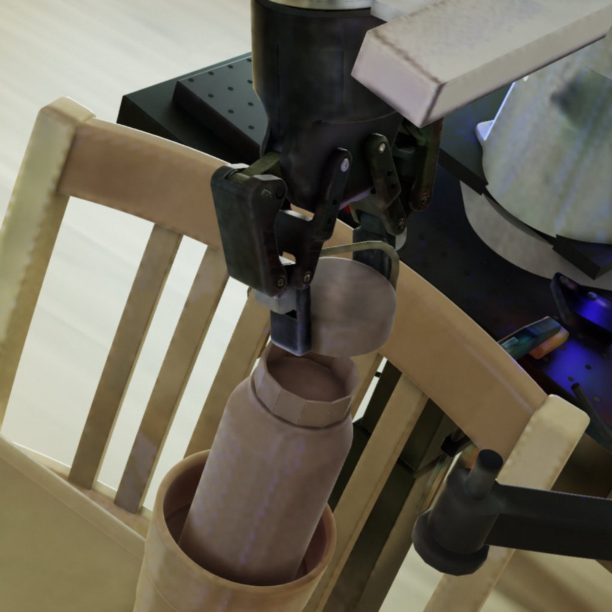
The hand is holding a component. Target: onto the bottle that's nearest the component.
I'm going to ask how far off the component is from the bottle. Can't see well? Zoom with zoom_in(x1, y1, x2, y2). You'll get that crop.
zoom_in(220, 200, 490, 470)
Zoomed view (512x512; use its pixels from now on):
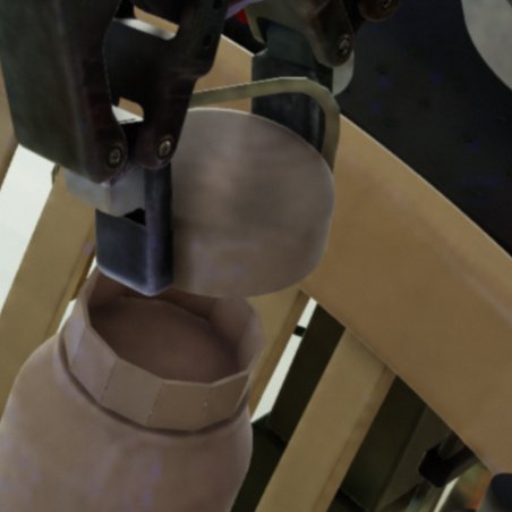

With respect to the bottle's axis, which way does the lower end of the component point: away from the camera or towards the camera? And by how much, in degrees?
towards, 1 deg

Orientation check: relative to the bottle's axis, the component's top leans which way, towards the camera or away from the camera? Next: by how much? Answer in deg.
away, 1 deg
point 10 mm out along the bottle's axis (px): (183, 290)
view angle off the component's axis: 53 deg
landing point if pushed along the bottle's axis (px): (176, 326)
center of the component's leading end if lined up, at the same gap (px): (211, 218)
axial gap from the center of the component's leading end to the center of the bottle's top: 37 mm
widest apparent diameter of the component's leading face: 226 px
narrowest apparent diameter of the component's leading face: 136 px

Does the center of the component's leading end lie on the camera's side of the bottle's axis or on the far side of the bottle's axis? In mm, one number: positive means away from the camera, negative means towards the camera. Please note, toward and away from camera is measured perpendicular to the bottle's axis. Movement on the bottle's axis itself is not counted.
-3
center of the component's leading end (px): (215, 227)
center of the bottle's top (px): (173, 316)
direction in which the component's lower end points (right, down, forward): [-0.11, 0.79, 0.60]

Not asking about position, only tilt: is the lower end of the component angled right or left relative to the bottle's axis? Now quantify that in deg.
right, 10 deg

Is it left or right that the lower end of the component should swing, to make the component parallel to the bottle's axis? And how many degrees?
left, 10 deg
